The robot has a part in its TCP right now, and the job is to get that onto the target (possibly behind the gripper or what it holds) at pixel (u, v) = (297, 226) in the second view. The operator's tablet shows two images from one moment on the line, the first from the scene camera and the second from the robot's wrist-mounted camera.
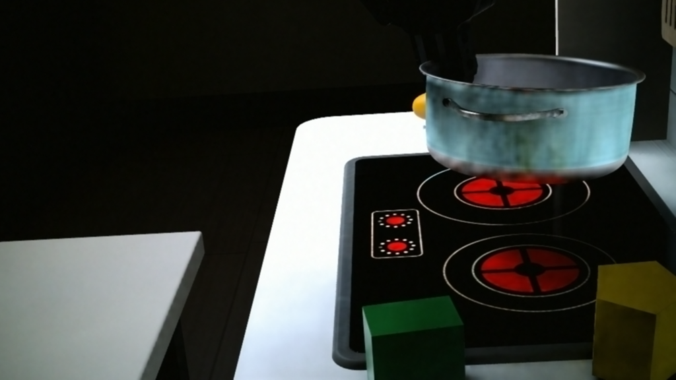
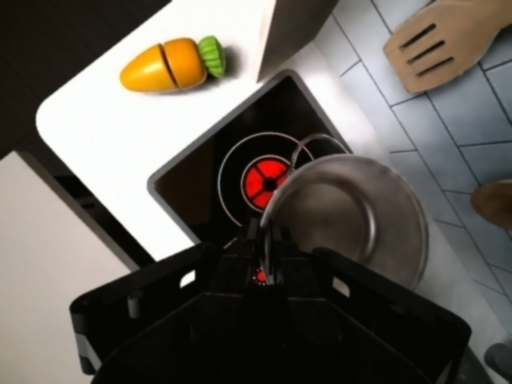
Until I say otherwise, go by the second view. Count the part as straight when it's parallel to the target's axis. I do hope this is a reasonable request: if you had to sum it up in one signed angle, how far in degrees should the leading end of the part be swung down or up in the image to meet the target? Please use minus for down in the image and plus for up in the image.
+7°
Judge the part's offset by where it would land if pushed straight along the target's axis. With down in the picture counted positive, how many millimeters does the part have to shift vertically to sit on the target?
7.1 mm
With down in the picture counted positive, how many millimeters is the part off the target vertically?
-7.1 mm
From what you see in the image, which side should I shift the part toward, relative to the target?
The left
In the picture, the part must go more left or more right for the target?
More left
